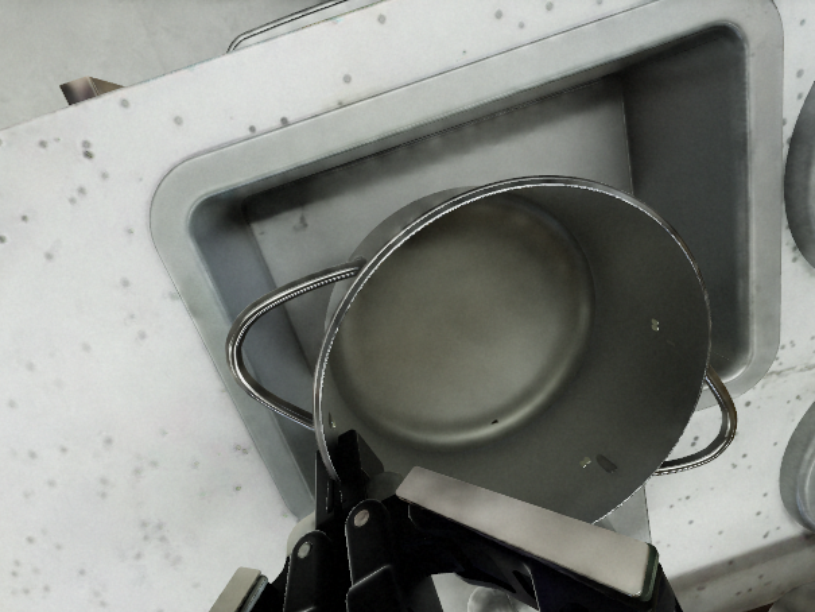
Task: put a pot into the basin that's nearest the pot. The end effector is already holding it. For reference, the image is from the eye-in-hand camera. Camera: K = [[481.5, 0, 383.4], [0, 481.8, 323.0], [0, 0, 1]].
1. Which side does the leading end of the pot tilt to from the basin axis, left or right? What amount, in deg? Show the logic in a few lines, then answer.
Leading end at (460, 326)
50 mm back along its center line: (508, 378)
If it were straight, that would be at (500, 380)
The difference has a component of 7.8 px right
At about 2.91 px/mm, that's 7.8 / 2.91 = 2.7 mm
Its back end leans asin(2.7 / 50) = 3° that way, so its leading end points left
Answer: 3° left

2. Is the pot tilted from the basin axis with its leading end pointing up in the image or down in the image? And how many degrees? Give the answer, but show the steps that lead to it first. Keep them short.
Leading end at (460, 326)
50 mm back along its center line: (508, 378)
If it were straight, that would be at (500, 380)
The difference has a component of 2.0 px up in the image
At about 2.7 px/mm, that's 2.0 / 2.7 = 0.7 mm
Its back end leans asin(0.7 / 50) = 1° that way, so its leading end points down in the image
Answer: 1° down

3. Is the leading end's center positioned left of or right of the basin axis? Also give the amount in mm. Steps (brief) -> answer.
Leading end at (460, 326), basin at (505, 301)
Gap along the axis ≈ 4.9 mm
Pushed straight in, it lands at (458, 322)
Its miss has a component of 46.3 px left
Scale that way ≈ 2.22 px/mm
Offset = 46.3 / 2.22 = 20.9 mm
Answer: 20.9 mm left

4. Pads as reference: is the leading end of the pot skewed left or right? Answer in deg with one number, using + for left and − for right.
4

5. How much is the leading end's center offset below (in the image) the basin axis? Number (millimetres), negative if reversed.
9.0

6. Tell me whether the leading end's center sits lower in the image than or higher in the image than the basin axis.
lower
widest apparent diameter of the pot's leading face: 245 px
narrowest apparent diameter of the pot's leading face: 217 px
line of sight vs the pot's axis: 28°
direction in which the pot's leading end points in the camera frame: [-0.17, -0.34, 0.93]
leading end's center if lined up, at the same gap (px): (509, 305)
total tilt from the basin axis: 3°
